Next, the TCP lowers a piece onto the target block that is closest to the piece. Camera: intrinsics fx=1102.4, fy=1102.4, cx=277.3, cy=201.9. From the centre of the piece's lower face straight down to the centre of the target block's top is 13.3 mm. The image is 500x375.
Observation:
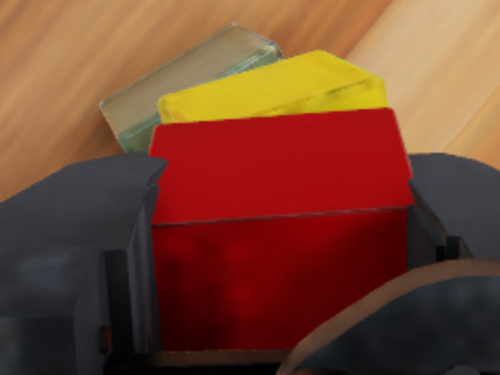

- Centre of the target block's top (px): (313,201)
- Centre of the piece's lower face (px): (282,217)
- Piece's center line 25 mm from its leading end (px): (284,318)
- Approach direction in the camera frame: [-0.27, -0.27, 0.93]
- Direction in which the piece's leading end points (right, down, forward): [0.00, -0.42, 0.91]
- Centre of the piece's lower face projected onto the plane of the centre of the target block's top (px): (256,190)
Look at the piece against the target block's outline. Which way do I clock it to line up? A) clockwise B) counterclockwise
B
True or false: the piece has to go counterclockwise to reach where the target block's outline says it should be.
True.
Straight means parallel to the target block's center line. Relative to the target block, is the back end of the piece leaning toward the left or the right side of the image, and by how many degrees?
Toward the left side, 15 degrees
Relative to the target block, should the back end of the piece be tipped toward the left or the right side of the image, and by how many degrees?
Toward the right side, 15 degrees
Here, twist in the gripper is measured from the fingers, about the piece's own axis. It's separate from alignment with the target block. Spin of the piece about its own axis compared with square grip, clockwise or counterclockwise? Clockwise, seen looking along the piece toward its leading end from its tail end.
Counterclockwise
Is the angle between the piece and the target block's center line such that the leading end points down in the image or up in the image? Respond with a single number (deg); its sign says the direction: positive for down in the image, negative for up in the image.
-9
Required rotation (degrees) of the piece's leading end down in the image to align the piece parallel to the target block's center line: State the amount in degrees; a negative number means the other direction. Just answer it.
+9
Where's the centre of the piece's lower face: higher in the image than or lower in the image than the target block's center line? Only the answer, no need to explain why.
Higher
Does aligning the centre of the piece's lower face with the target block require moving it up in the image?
No
